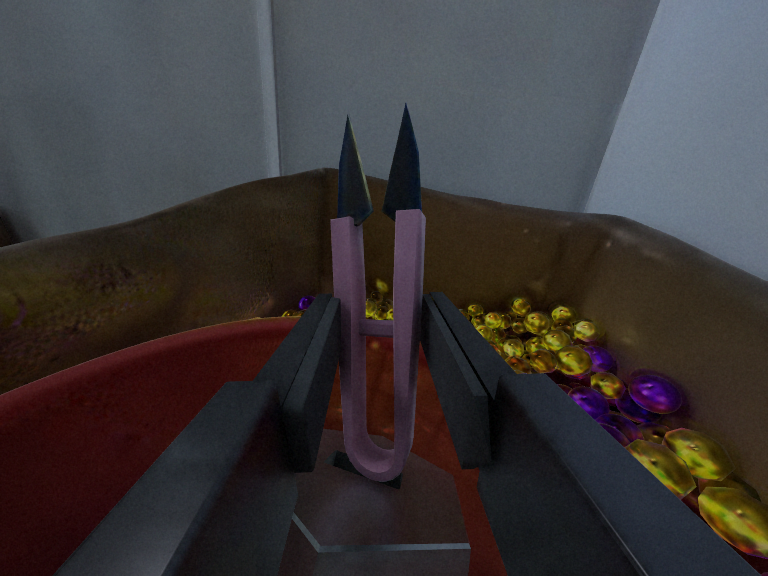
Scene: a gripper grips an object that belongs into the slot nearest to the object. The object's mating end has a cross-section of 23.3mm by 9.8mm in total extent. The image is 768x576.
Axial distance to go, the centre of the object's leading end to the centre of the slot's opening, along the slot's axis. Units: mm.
2 mm

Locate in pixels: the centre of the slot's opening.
[364, 467]

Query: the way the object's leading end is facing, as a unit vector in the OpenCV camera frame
[0.01, 1.00, 0.01]

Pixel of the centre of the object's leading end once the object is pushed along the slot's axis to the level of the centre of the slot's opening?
[378, 476]

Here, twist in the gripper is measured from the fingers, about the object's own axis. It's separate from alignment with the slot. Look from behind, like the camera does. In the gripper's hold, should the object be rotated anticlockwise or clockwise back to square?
It should be rotated anticlockwise by 22 degrees.

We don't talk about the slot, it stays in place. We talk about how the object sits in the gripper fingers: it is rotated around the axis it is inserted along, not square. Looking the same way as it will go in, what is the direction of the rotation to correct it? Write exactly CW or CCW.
CCW

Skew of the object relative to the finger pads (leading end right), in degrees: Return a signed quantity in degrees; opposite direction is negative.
0

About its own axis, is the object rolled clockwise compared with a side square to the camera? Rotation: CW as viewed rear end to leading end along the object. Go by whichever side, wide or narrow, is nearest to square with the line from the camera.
yes

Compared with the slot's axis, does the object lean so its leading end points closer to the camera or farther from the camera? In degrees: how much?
farther, 16°

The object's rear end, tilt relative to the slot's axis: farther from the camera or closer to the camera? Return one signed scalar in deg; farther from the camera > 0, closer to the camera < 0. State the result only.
-16

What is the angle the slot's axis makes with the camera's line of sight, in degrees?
67°

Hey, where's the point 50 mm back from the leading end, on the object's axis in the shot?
[378, 306]

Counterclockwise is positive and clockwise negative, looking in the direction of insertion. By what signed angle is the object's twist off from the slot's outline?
-9°

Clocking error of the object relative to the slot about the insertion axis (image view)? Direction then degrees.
CW 9 deg

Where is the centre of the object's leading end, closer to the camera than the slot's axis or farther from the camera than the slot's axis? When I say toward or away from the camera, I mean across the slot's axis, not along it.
closer

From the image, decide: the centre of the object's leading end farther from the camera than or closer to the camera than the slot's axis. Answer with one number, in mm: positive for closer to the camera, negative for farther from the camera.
3

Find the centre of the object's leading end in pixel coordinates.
[379, 469]

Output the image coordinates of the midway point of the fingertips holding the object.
[381, 316]

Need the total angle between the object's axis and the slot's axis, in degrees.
20°
